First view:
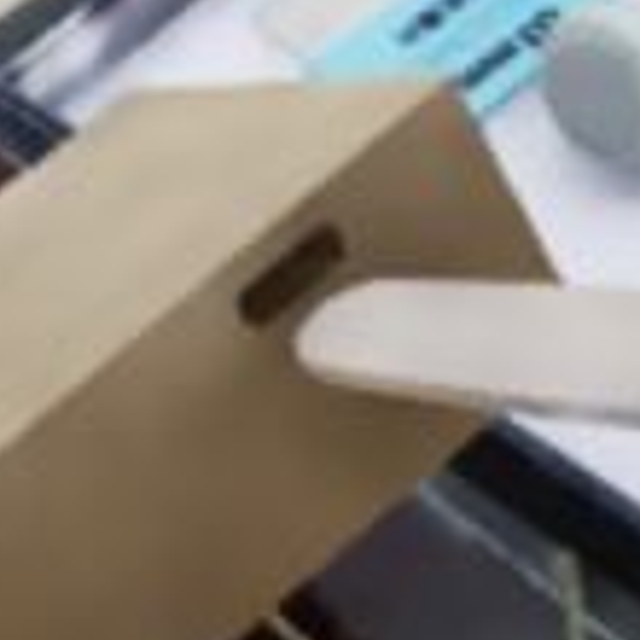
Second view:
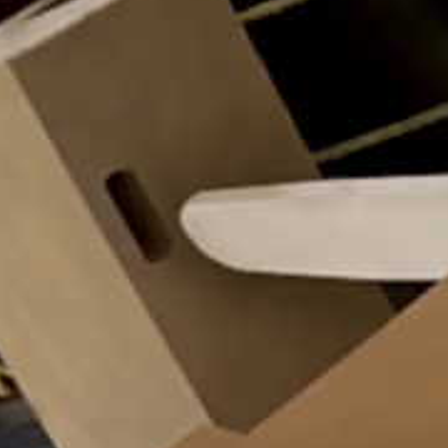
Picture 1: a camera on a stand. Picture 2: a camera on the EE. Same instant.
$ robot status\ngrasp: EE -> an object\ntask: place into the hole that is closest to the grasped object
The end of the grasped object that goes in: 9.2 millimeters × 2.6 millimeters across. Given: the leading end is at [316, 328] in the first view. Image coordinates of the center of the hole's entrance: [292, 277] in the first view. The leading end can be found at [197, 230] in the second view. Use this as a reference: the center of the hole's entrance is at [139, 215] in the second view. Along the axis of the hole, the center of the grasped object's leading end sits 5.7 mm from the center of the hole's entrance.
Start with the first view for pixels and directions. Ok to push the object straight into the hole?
No. Tilt the object's back end 3 deg down in the image, pivoting on its leading end. Twist it 9 deg clockwise, as seen from its back end. Move the object 4 mm up in the image and 1 mm away from the camera. Then guide it straight in.
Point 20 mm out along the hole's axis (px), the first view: [461, 298]
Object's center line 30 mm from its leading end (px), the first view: [605, 353]
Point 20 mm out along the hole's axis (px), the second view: [247, 207]
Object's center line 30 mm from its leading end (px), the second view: [377, 226]
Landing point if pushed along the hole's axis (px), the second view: [168, 231]
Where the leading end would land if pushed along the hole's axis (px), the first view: [274, 321]
